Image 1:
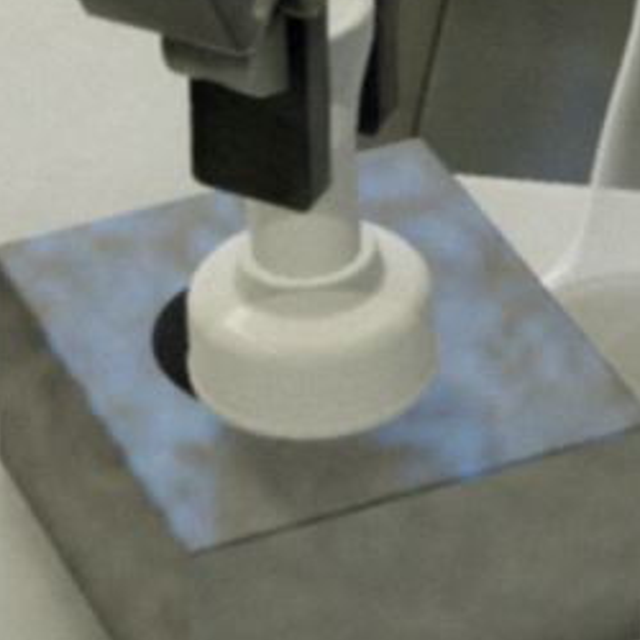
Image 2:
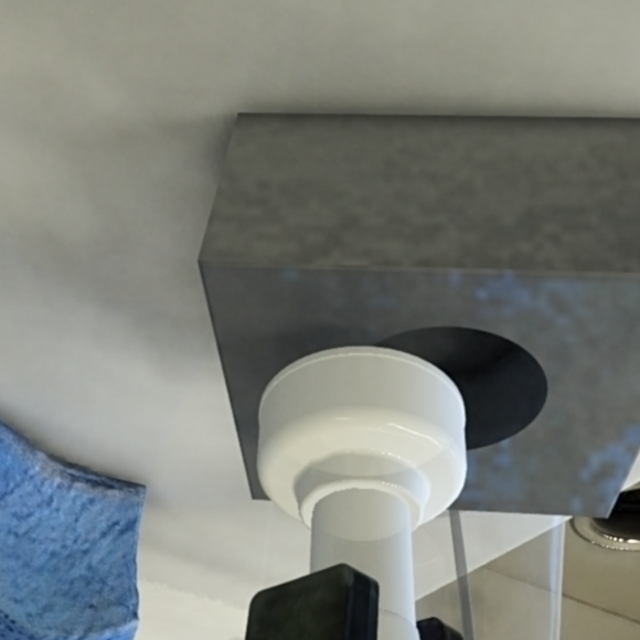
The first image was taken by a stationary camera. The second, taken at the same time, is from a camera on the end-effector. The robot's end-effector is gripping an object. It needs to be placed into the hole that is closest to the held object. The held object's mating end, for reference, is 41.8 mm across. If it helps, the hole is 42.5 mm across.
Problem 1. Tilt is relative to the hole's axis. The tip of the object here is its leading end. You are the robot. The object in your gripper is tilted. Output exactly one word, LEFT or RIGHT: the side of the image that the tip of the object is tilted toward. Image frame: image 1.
RIGHT
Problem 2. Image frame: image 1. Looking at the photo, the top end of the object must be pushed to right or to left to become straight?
right
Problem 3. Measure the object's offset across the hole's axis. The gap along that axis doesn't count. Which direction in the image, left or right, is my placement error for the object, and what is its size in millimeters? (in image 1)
Right, 6 mm
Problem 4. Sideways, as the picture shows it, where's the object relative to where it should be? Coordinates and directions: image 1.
Too far right
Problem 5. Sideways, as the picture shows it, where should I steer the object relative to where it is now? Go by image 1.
Further left
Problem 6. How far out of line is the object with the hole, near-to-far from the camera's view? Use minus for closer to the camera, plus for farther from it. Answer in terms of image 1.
-16 mm
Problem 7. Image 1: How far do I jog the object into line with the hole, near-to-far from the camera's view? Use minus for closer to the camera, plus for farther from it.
+16 mm
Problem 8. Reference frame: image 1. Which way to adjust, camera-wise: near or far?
Far.
